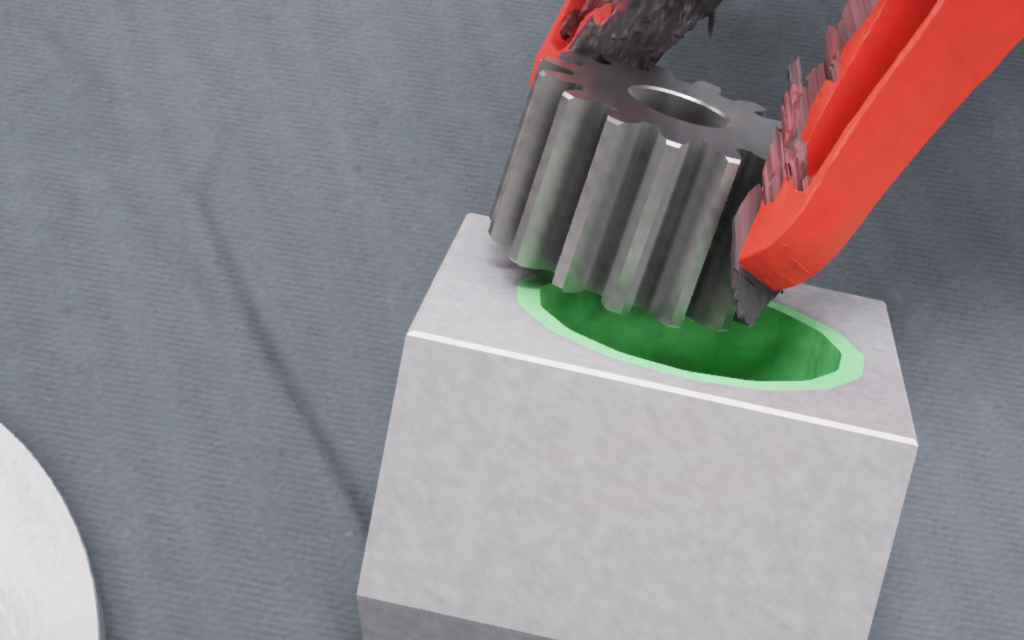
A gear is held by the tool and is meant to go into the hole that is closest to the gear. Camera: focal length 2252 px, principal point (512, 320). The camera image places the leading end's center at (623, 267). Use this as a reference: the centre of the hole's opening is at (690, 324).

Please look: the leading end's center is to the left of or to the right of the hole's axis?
Left
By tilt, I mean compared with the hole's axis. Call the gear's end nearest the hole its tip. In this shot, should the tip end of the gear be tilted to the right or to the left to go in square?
It should be tilted to the right.
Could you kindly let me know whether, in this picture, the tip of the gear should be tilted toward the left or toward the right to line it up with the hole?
The tip should be tilted toward the right.
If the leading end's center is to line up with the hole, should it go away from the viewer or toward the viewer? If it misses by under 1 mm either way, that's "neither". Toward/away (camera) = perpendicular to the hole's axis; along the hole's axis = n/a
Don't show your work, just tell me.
Toward
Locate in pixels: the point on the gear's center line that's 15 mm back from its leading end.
(656, 174)
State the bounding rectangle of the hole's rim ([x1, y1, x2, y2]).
[540, 273, 841, 381]
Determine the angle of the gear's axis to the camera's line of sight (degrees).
72
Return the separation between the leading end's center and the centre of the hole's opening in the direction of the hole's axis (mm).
3
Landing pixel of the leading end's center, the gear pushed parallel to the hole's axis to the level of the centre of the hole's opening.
(619, 287)
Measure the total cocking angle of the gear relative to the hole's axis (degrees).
7
